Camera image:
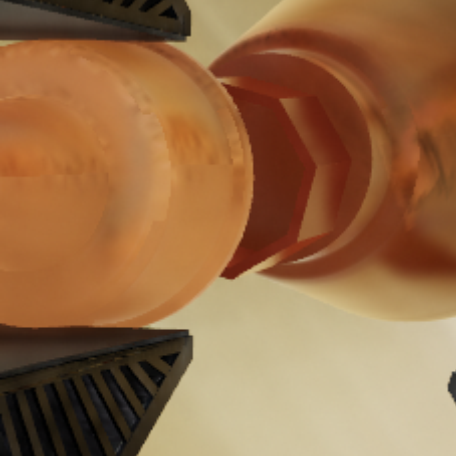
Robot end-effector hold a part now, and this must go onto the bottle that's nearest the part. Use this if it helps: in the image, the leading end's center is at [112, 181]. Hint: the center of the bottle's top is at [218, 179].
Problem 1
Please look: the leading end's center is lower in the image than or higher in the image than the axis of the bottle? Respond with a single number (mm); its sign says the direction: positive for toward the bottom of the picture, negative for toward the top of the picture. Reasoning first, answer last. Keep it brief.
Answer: Leading end at [112, 181], bottle at [218, 179]
Gap along the axis ≈ 28.9 mm
Pushed straight on, it lands at [217, 163]
Its miss has a component of 15.4 px toward the top of the picture
Scale that way ≈ 8.05 px/mm
Offset = 15.4 / 8.05 = 1.9 mm
Answer: -1.9
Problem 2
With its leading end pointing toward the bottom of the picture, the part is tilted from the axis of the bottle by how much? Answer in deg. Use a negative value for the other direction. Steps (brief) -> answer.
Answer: Leading end at [112, 181]
20 mm back along its center line: [16, 182]
If it were straight, that would be at [21, 196]
The difference has a component of 14.8 px toward the top of the picture
At about 10.25 px/mm, that's 14.8 / 10.25 = 1.4 mm
Its tail end leans asin(1.4 / 20) = 4° that way, so its leading end points toward the bottom of the picture
Answer: 4
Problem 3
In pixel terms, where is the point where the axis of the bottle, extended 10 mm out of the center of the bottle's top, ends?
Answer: [185, 185]
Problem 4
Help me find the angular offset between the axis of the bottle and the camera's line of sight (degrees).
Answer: 22 degrees
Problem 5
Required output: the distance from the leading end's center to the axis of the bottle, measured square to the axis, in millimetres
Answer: 1.9 mm
